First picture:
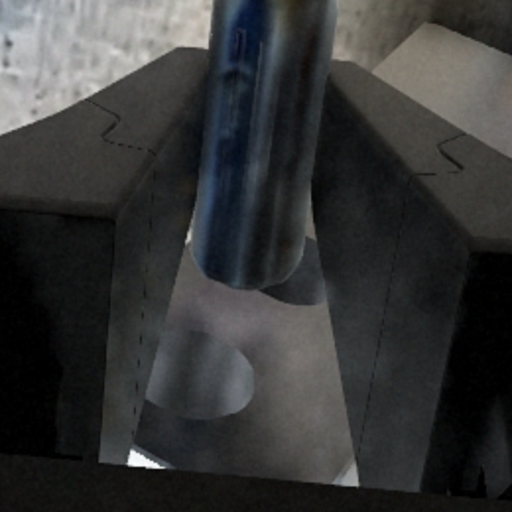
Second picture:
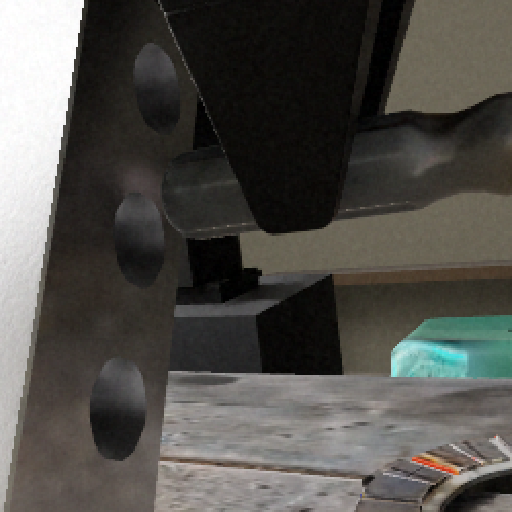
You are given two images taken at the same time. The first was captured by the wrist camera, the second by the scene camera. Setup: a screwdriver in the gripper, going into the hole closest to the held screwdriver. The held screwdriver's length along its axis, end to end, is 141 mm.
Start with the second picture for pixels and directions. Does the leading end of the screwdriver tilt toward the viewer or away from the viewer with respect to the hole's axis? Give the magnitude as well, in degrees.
6° toward

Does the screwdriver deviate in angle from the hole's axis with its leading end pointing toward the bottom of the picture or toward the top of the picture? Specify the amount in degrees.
1° down

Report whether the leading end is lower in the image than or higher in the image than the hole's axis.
higher

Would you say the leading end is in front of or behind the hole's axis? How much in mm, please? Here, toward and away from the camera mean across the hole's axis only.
7 mm behind

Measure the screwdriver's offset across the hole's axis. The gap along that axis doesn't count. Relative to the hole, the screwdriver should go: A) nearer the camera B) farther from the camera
A

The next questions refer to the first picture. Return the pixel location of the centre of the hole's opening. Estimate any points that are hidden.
(291, 266)

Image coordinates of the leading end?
(242, 269)

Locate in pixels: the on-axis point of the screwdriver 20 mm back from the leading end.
(259, 140)

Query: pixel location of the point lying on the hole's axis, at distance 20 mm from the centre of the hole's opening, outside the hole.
(326, 143)

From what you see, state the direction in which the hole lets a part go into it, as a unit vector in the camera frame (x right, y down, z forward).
[-0.18, 0.84, 0.51]

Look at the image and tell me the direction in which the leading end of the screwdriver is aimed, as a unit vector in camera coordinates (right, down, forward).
[-0.08, 0.85, 0.52]

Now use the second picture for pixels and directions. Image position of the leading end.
(171, 197)

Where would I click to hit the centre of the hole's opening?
(140, 239)

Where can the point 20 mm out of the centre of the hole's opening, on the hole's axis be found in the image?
(251, 230)

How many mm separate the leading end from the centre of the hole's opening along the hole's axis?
3 mm

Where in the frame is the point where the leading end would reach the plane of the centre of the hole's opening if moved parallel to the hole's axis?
(157, 198)

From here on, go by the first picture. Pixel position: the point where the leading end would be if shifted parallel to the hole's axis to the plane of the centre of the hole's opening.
(237, 285)
